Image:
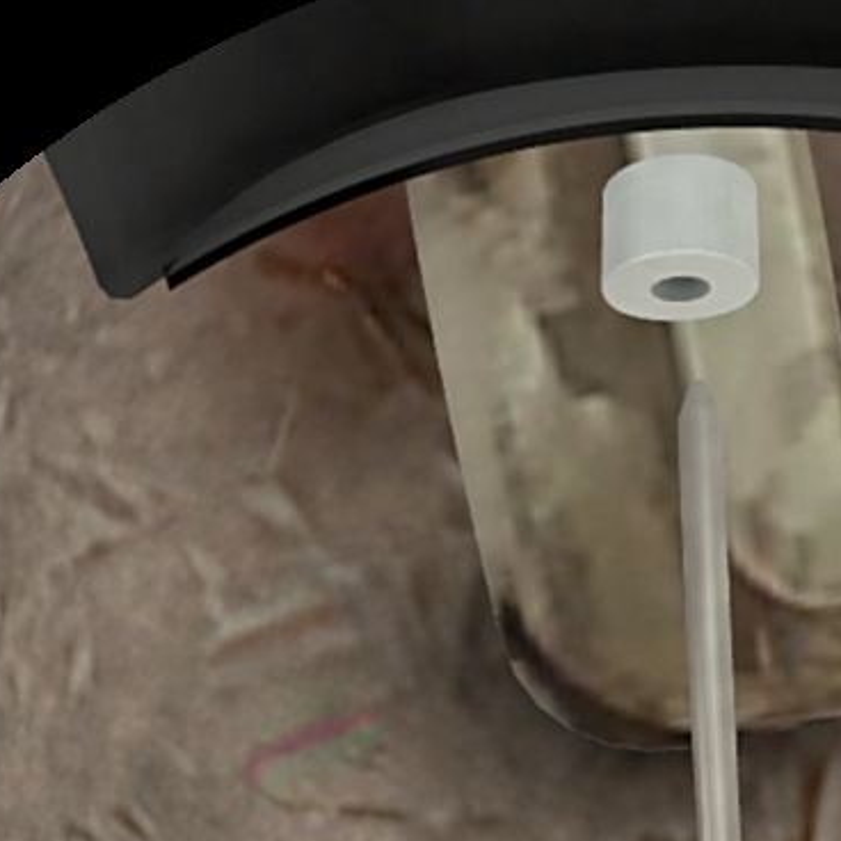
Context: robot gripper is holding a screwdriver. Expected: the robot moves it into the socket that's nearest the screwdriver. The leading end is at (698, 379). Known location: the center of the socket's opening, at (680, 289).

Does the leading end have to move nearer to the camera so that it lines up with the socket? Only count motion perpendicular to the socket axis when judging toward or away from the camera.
Yes

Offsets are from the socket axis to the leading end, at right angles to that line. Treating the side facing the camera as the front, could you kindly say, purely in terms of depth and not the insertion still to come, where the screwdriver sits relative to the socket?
Behind it

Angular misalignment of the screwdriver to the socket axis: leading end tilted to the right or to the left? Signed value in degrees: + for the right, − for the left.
0
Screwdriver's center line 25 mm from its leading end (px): (704, 549)
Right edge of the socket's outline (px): (711, 288)
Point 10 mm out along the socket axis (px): (681, 352)
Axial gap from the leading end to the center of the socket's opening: 10 mm
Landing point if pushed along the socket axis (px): (696, 317)
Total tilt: 0 degrees
